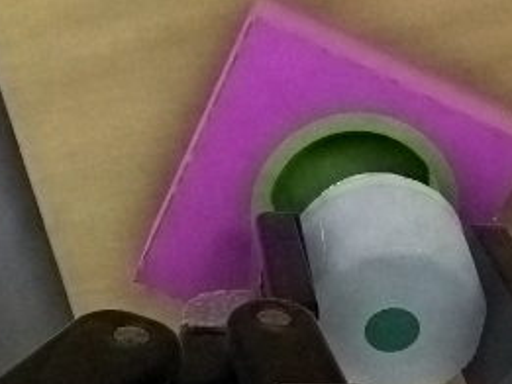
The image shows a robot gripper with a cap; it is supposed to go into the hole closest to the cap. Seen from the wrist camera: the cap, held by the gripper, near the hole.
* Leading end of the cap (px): [370, 235]
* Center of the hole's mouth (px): [353, 214]
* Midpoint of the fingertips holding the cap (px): [374, 268]
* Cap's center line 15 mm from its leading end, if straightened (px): [377, 267]
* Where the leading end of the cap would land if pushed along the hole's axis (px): [368, 224]
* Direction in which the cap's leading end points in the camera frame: [0.04, -0.57, 0.82]
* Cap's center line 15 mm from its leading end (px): [381, 281]

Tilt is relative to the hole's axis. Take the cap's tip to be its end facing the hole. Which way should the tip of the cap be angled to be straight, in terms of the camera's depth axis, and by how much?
Away from the camera, 11°

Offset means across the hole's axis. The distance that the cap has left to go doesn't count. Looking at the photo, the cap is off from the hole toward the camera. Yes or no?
No
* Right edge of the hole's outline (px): [440, 197]
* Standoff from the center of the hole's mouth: 5.7 mm
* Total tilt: 11°
